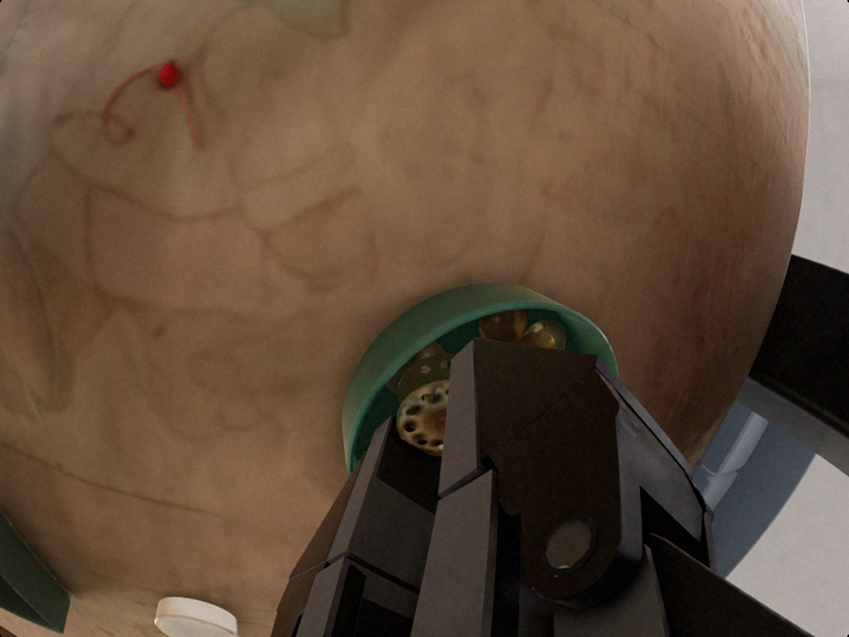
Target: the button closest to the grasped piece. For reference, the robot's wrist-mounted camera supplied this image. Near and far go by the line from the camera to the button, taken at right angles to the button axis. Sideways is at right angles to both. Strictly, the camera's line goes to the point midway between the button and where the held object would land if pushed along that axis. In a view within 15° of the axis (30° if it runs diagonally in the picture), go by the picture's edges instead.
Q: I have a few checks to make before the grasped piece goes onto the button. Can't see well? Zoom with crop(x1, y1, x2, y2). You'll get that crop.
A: crop(320, 290, 480, 450)
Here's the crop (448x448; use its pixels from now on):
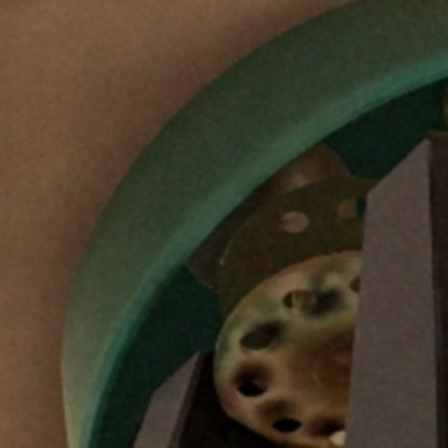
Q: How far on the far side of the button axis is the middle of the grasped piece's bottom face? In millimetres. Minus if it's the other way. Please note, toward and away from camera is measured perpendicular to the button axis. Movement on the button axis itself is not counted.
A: -0.5
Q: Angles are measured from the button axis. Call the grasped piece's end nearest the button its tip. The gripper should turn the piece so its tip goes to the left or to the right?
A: So the tip goes to the left.
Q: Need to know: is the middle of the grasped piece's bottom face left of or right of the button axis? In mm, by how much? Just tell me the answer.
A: 2.6 mm right
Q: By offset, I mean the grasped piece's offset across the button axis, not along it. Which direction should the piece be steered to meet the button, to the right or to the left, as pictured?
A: It should be steered to the left.
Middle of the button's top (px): (270, 223)
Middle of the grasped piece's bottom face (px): (343, 283)
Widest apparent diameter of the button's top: 190 px
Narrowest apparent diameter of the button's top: 159 px
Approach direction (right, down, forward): [-0.29, -0.34, 0.89]
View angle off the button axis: 32°
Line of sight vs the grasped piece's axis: 38°
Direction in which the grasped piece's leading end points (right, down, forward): [-0.03, -0.44, 0.90]
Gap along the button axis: 14.5 mm
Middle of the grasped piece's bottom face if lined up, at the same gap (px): (318, 304)
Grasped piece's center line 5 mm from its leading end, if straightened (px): (365, 315)
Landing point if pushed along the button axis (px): (291, 204)
